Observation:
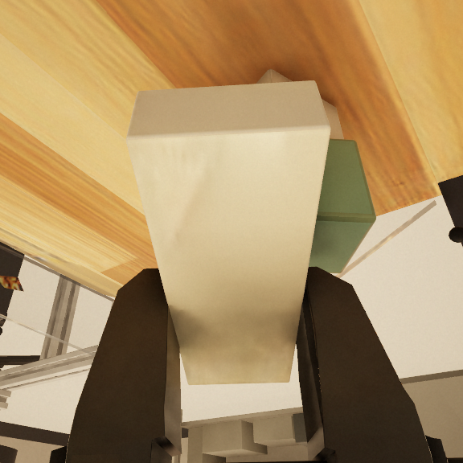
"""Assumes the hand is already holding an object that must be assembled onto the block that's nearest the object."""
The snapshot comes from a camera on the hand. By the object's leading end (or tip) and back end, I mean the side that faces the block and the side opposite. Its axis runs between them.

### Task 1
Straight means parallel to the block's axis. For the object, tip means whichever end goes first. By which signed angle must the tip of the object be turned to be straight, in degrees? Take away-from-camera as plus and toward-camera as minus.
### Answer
-7.4°
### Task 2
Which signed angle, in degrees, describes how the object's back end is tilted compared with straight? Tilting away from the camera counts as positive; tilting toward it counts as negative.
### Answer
-7.4°
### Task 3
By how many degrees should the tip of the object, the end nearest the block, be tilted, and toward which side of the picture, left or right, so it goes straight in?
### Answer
1.8° to the right
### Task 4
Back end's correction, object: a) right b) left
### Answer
b
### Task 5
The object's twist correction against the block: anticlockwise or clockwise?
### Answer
The twist correction is clockwise.
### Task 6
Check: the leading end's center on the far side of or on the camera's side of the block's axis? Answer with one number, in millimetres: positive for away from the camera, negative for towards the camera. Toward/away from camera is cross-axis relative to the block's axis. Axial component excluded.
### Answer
-15.9
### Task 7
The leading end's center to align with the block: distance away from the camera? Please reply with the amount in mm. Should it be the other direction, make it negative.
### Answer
15.9
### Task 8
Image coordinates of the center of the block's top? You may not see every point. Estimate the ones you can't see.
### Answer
(307, 248)
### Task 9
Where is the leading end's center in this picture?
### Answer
(232, 252)
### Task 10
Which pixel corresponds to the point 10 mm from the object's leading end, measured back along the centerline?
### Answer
(234, 287)
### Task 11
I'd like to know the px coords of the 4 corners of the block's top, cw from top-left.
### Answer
(263, 214), (380, 219), (343, 275), (247, 272)
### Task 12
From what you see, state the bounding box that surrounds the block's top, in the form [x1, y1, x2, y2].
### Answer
[247, 214, 380, 275]
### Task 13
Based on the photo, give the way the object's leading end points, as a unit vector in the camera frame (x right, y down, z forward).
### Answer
[0.00, -0.72, 0.70]
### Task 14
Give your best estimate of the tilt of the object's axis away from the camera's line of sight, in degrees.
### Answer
51.8
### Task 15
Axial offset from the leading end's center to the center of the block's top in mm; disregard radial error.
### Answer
8.9 mm
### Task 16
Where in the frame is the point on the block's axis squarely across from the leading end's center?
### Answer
(312, 277)
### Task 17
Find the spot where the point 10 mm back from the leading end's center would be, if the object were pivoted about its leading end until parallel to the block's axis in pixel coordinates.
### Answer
(233, 290)
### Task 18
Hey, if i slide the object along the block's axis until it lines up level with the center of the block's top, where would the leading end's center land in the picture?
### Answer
(232, 221)
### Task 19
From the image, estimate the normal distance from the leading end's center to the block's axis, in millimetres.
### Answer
24.8
